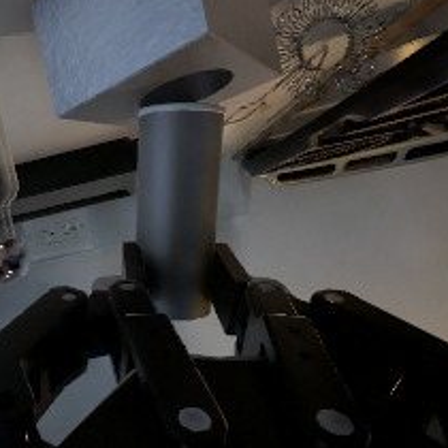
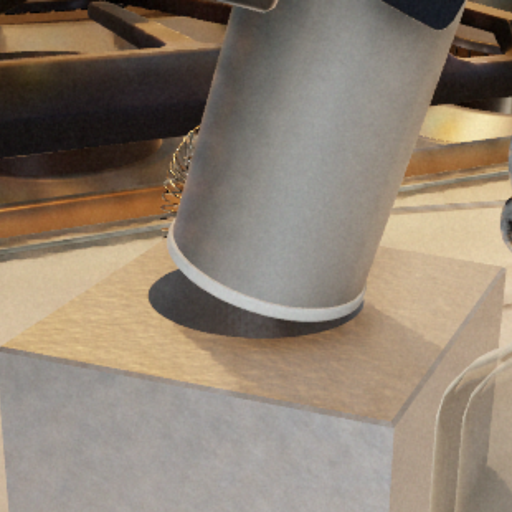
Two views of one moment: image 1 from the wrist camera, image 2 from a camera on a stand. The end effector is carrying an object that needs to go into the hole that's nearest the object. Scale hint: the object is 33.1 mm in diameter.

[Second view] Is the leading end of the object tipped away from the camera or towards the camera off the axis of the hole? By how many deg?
away, 8 deg
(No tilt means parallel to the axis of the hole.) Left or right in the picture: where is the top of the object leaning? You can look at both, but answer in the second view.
Right
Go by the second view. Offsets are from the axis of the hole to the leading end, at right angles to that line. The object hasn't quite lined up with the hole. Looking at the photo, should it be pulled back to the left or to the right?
It should be pulled back to the left.
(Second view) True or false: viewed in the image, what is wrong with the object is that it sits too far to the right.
True
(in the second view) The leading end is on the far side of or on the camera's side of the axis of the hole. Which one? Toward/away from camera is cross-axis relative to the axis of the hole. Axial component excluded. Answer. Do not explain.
camera's side
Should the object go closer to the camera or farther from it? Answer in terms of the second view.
Farther
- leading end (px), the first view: (181,110)
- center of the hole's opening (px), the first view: (185,92)
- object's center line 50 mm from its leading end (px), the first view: (174,239)
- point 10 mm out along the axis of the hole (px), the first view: (190,118)
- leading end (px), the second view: (267,266)
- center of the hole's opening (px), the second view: (257,295)
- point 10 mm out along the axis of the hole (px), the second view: (258,239)
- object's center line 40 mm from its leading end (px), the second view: (337,40)
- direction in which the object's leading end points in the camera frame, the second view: [-0.35, 0.80, 0.49]
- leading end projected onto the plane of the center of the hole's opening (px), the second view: (266,301)
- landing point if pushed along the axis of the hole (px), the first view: (177,94)
